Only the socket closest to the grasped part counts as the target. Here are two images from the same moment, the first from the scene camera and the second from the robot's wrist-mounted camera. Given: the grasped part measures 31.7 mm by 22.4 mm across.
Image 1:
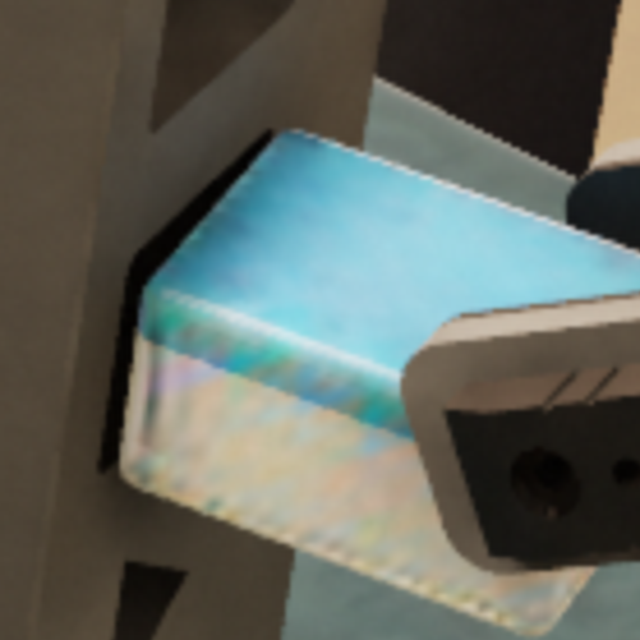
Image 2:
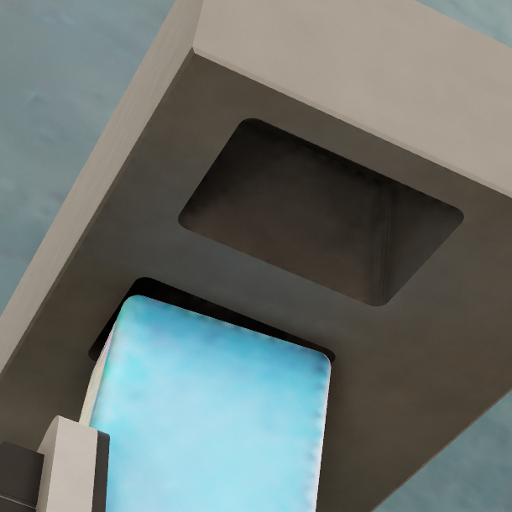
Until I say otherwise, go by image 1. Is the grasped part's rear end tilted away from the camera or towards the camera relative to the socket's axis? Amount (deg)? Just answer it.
away, 1°

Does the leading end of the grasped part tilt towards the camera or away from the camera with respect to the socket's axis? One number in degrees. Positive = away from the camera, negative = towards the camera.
-1

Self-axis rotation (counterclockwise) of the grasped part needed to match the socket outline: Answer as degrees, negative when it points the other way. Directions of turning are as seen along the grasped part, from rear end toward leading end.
-6

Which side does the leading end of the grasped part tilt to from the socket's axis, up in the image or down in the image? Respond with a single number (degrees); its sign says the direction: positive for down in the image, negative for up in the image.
-1
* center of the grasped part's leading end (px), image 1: (197, 299)
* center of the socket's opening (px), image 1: (187, 299)
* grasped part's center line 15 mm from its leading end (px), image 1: (347, 354)
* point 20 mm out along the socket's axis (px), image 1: (388, 368)
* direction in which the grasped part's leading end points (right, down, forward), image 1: [-0.88, -0.32, 0.35]
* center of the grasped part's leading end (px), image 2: (210, 360)
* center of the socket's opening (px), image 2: (209, 355)
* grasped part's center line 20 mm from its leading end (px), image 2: (188, 475)
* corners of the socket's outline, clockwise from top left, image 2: (139, 273), (340, 353), (271, 428), (84, 357)
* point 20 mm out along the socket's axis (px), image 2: (189, 468)
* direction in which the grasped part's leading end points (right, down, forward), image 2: [0.11, -0.73, 0.68]
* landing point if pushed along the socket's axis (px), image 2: (211, 355)
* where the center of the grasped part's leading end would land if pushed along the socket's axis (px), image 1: (188, 296)
